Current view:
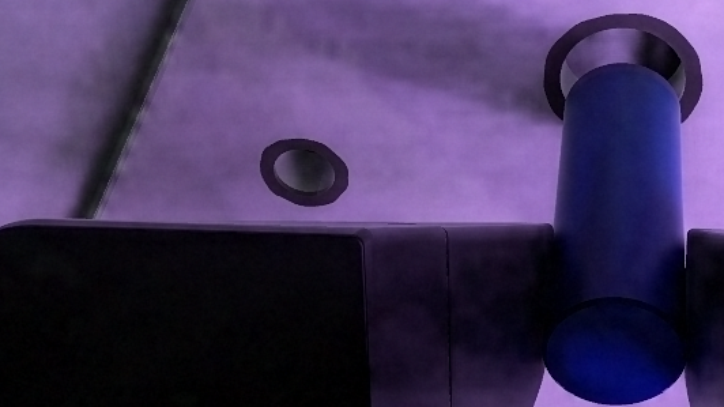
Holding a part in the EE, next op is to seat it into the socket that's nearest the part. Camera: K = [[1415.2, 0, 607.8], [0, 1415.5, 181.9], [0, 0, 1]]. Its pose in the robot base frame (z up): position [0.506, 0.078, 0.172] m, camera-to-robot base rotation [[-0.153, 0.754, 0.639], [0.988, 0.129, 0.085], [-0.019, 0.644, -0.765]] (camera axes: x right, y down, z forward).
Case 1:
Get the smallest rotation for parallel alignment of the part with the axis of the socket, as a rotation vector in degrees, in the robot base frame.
[-1, 4, 0]
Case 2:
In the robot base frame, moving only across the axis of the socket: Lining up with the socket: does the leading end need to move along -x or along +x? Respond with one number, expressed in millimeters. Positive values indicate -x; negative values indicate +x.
2.7
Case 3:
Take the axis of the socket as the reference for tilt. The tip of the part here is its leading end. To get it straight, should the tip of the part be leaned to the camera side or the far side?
Lean it 5° to the camera side.
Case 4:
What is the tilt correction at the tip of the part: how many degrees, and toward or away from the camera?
5° toward the camera
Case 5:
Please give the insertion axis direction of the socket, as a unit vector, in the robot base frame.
[0.00, 0.00, -1.00]
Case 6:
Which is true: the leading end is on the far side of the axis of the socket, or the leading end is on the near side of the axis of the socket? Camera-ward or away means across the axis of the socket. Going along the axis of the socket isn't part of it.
Far side
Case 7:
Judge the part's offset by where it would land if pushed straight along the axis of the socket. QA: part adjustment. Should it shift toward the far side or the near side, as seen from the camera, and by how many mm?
Near side, 2.8 mm
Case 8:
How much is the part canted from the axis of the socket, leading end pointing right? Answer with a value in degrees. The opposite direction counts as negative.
0
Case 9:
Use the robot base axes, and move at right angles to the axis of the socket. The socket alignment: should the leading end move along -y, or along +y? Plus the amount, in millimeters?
0.4 mm -y
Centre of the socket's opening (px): (622, 80)
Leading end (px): (622, 110)
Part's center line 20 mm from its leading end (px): (620, 197)
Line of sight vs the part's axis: 33°
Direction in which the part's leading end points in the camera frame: [0.02, -0.58, 0.81]
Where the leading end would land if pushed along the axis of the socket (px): (622, 96)
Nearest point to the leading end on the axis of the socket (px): (622, 94)
